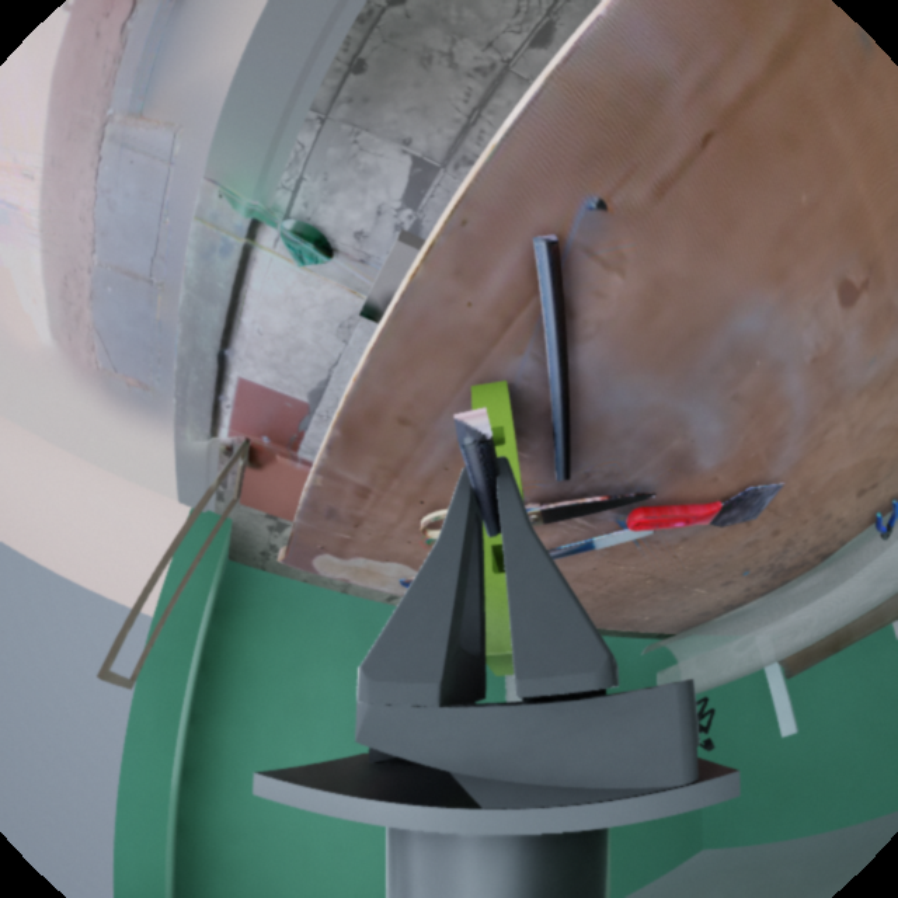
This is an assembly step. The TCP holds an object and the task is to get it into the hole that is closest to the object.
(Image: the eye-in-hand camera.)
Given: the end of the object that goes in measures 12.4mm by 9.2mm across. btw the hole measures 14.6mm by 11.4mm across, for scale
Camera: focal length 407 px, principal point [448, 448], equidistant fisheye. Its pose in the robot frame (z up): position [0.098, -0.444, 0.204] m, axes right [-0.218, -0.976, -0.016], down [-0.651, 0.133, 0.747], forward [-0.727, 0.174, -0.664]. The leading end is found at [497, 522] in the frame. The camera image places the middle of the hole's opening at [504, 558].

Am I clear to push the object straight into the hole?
Not yet. Tilt the object's back end 2.5° away from the viewer, pivoting on its leading end. Turn it 6.0° clockwise, as seen from its back end. Then slide it straight in.
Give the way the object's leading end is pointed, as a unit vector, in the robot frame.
[-1.00, 0.00, -0.04]
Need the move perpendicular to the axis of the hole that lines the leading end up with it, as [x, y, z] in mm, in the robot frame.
[0.0, 0.6, 0.0]
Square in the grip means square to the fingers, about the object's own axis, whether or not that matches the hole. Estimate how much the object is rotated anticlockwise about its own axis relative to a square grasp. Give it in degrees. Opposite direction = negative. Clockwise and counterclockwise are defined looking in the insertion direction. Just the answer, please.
+7.1
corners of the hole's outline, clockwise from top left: [491, 545], [515, 542], [518, 571], [492, 574]
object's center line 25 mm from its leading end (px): [488, 486]
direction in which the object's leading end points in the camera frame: [0.21, 0.62, 0.76]
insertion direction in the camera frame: [0.22, 0.65, 0.73]
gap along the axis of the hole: 31.8 mm
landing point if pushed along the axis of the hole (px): [505, 557]
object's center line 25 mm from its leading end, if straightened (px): [487, 484]
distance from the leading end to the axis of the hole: 0.6 mm
